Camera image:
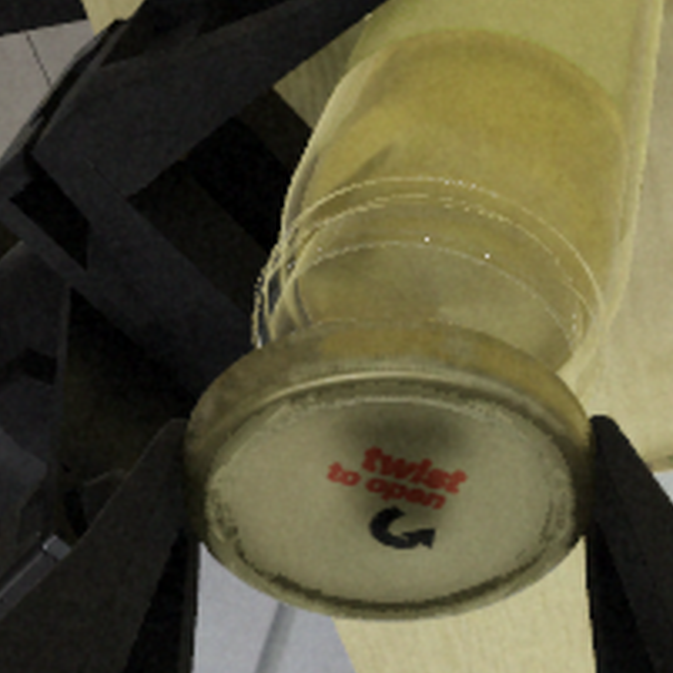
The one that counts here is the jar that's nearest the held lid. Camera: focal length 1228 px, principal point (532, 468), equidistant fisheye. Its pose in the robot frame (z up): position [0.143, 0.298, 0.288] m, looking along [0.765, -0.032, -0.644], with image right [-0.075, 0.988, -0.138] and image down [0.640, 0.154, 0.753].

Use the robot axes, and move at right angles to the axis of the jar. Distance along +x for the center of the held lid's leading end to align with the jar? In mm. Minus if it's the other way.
-2
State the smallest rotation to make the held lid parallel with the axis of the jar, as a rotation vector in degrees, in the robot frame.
[12, 1, 0]
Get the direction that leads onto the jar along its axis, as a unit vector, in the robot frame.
[0.00, 0.00, -1.00]
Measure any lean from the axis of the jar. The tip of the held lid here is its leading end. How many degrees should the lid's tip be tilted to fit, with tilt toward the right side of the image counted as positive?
11.5°
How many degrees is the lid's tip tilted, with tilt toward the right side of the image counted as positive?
-11.5°
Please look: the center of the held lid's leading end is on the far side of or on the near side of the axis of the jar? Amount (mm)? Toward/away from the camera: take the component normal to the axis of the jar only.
3 mm to the far side
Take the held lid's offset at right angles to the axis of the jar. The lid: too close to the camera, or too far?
Too far
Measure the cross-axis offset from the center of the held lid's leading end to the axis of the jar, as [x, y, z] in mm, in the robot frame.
[-2.4, 0.8, 0.0]
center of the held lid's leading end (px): (389, 465)
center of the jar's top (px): (419, 370)
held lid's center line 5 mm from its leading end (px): (389, 494)
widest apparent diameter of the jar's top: 350 px
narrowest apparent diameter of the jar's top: 242 px
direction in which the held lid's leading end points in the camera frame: [-0.07, -0.76, 0.64]
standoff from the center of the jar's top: 16 mm
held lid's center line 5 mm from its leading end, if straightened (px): (381, 493)
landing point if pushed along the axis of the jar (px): (413, 381)
